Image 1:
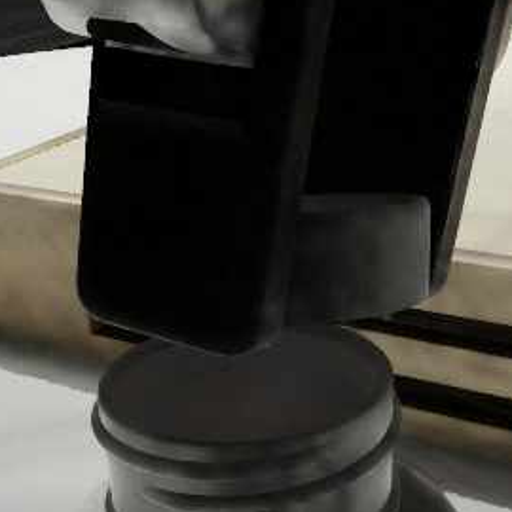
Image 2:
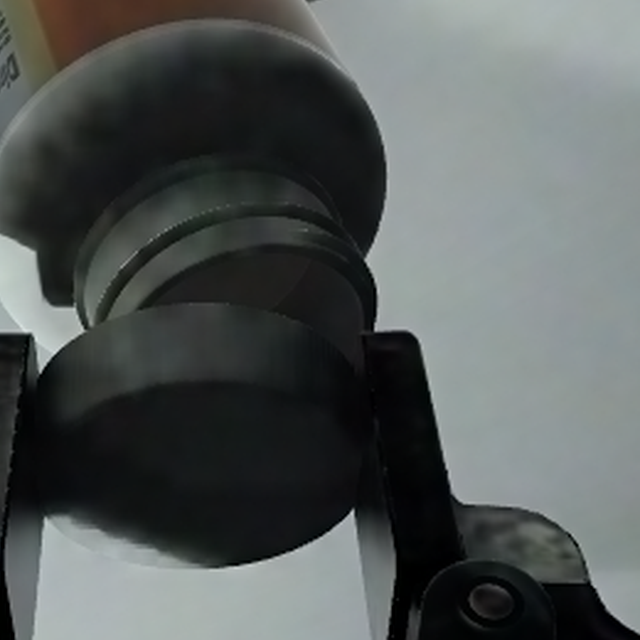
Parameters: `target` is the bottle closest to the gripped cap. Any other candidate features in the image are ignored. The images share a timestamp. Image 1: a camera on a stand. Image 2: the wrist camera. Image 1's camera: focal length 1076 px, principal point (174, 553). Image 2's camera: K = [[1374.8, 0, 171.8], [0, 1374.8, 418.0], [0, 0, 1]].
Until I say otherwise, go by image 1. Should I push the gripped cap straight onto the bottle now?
Not yet. Tilt the gripped cap's back end 14.4° nearer to the camera, pivoting on its leading end. Move the gripped cap 2.1 mm to the left and 7.8 mm nearer to the camera. Then slide it straight on.
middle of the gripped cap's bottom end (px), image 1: (256, 301)
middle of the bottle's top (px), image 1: (243, 374)
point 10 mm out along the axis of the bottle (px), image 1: (238, 293)
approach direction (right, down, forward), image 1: [0.09, 0.81, 0.57]
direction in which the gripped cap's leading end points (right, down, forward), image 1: [0.06, 0.93, 0.35]
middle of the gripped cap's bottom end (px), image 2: (196, 410)
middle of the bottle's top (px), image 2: (244, 354)
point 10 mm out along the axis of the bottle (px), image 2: (267, 410)
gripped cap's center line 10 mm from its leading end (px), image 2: (198, 478)
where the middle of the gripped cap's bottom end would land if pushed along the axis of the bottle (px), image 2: (184, 379)
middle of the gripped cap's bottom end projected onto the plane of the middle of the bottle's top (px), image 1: (258, 345)
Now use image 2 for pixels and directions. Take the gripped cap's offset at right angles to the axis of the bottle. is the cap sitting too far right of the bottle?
no
